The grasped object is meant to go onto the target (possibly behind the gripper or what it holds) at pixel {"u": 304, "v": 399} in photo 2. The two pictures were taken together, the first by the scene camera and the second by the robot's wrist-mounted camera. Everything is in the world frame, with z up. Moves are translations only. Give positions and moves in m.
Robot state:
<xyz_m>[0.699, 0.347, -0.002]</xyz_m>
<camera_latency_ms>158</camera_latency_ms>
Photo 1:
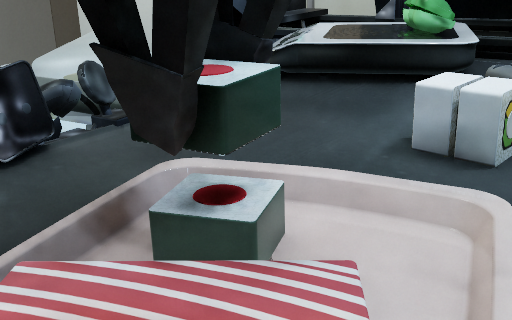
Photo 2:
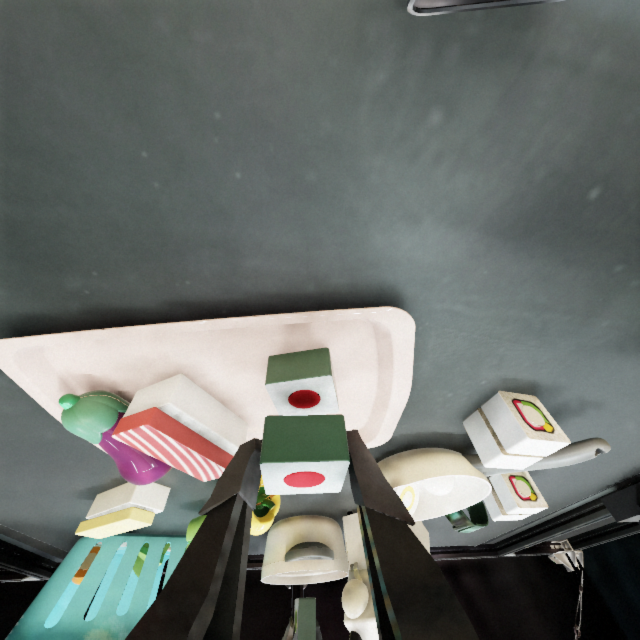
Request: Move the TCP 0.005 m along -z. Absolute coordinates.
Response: [0.699, 0.347, -0.007]
